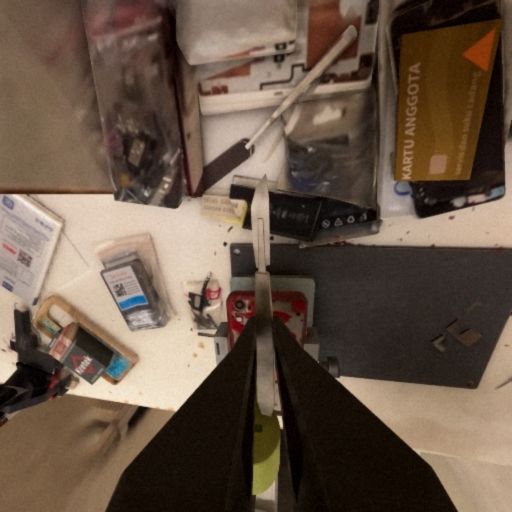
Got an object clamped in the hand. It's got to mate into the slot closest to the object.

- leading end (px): [266, 413]
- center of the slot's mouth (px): [252, 427]
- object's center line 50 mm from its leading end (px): [264, 351]
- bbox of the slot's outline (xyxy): [242, 422, 262, 432]
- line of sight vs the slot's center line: 30.2 deg
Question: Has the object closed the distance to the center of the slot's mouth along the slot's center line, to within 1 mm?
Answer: no
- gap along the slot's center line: 8.0 mm
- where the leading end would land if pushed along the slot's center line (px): [266, 421]
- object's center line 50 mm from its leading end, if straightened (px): [266, 353]
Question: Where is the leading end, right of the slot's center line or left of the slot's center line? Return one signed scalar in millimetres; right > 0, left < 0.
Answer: 9.5
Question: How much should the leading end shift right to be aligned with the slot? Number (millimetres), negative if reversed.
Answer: -9.5
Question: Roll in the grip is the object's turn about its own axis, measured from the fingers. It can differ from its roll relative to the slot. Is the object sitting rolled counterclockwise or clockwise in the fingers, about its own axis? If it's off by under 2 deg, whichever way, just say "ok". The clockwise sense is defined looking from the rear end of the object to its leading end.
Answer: clockwise
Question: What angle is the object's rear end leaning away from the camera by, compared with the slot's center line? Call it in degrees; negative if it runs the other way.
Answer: 1.1
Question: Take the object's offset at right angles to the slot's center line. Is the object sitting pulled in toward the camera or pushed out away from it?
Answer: Pushed out away from the camera, 3.2 mm.
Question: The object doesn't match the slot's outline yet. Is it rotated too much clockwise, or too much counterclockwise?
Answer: It's rotated too much clockwise.
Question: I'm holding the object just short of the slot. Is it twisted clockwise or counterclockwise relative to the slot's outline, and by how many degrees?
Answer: Clockwise, 8.7 degrees.
